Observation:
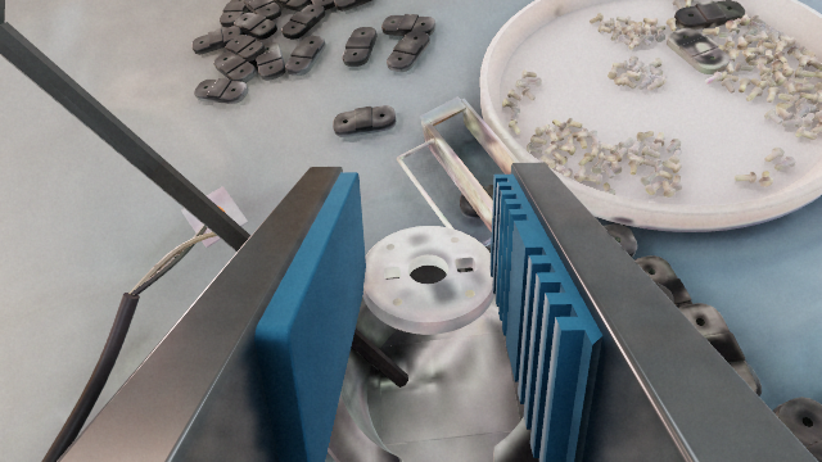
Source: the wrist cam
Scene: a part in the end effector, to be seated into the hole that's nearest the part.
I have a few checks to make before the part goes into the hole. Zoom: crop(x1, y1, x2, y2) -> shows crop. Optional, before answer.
crop(190, 42, 610, 462)
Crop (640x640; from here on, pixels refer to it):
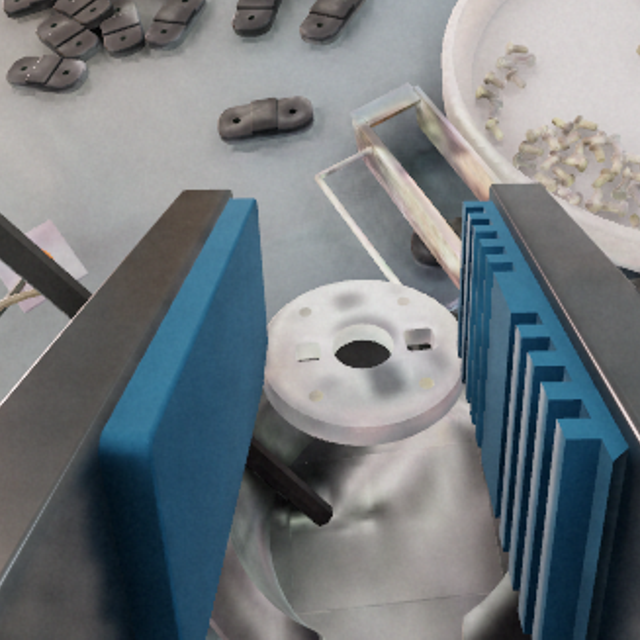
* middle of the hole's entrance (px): (373, 473)
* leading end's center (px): (362, 361)
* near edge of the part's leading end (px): (391, 442)
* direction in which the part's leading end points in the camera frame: [0.04, 0.75, 0.66]
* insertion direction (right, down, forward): [0.15, 0.54, 0.83]
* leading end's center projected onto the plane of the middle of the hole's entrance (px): (368, 382)
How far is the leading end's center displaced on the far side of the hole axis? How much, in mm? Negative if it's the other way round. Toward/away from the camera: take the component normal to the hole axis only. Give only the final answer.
12.0
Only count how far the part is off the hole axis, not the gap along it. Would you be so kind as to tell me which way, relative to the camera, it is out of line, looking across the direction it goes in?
Away from the camera
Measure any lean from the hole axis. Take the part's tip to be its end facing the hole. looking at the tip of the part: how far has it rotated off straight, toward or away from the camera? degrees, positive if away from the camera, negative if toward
-14°
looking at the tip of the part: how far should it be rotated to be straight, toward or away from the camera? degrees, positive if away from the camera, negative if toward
+14°
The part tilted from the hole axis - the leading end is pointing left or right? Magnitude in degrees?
left, 9°
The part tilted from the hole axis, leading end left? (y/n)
yes
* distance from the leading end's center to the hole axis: 12.3 mm
